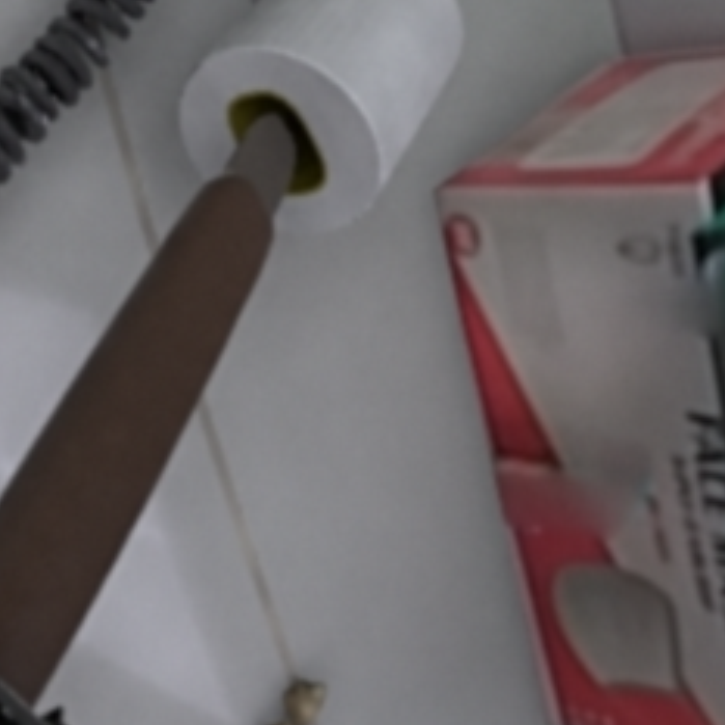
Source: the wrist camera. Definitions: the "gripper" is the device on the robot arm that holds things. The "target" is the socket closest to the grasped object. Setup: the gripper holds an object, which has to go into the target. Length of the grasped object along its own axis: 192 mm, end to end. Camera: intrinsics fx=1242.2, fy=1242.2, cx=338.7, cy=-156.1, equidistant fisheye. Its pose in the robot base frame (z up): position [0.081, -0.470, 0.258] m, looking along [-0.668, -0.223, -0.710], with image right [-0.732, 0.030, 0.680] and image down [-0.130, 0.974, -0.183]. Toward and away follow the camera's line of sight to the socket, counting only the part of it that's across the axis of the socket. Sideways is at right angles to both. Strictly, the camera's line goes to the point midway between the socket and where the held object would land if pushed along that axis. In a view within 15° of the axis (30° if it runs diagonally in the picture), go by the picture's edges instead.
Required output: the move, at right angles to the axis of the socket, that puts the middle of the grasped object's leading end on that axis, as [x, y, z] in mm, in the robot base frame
[-0.8, 4.0, -4.8]

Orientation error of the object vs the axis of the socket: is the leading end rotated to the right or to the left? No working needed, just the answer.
left

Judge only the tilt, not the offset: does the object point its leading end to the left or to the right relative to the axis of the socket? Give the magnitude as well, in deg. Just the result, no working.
left, 5.4°

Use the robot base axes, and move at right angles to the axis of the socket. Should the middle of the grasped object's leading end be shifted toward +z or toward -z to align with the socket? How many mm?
-z, 4.8 mm

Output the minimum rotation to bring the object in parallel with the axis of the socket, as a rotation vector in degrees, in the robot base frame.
[-2, 4, -3]

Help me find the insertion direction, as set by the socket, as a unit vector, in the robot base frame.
[-0.80, -0.52, -0.30]

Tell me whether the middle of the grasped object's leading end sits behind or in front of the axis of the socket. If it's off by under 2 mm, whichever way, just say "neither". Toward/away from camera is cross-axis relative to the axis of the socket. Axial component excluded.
in front

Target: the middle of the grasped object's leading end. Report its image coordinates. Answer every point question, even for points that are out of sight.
(284, 130)

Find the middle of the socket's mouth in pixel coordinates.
(276, 144)

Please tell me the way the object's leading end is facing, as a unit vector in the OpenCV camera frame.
[0.27, -0.37, 0.89]

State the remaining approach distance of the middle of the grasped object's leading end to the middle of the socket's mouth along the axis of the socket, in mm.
2.3 mm

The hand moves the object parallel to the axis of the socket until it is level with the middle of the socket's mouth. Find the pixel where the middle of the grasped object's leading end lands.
(289, 124)
